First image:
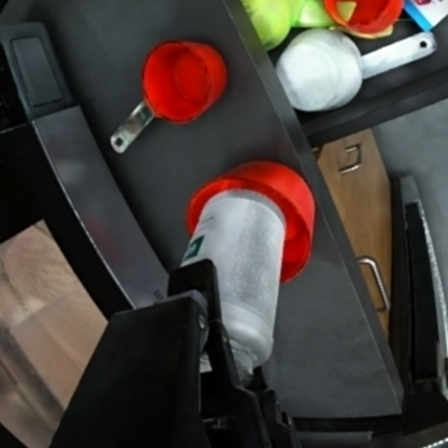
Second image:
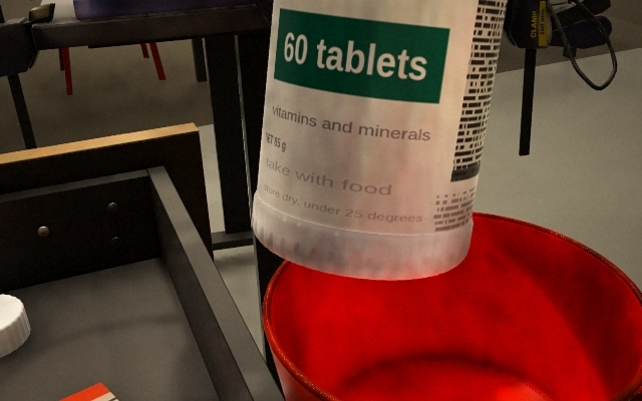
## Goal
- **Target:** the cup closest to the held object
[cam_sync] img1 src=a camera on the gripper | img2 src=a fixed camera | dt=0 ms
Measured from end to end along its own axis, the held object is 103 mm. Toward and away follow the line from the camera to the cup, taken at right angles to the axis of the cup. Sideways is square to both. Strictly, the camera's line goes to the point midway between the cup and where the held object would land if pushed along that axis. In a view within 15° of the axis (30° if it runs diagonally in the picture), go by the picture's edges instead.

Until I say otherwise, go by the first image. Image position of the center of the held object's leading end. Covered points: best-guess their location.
[244, 220]

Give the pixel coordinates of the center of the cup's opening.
[244, 237]

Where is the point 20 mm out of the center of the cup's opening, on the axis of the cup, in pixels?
[233, 253]

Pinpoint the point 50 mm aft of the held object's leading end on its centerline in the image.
[228, 281]

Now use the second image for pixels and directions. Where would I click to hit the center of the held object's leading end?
[358, 245]

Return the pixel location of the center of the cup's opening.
[452, 300]

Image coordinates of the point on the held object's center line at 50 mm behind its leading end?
[384, 38]

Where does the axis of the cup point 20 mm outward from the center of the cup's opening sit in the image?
[454, 228]

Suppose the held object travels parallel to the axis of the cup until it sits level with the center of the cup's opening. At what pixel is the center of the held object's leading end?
[359, 288]

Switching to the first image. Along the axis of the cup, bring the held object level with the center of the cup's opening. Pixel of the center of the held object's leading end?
[251, 210]

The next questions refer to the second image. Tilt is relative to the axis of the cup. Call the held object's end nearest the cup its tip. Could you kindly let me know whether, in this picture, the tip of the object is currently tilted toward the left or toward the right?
The tip is tilted toward the left.

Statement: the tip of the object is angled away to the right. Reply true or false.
false

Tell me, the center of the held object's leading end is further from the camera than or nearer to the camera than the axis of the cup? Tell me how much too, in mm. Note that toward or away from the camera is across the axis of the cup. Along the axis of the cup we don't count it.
further, 5.1 mm

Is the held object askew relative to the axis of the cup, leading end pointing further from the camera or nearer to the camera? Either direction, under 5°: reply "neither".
nearer

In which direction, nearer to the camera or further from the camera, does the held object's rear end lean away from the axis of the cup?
further

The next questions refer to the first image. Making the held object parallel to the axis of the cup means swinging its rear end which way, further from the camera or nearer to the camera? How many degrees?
nearer, 1°

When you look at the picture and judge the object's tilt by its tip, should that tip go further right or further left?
The tip should go further right.

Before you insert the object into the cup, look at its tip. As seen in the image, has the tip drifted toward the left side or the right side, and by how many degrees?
The left side, 14 degrees
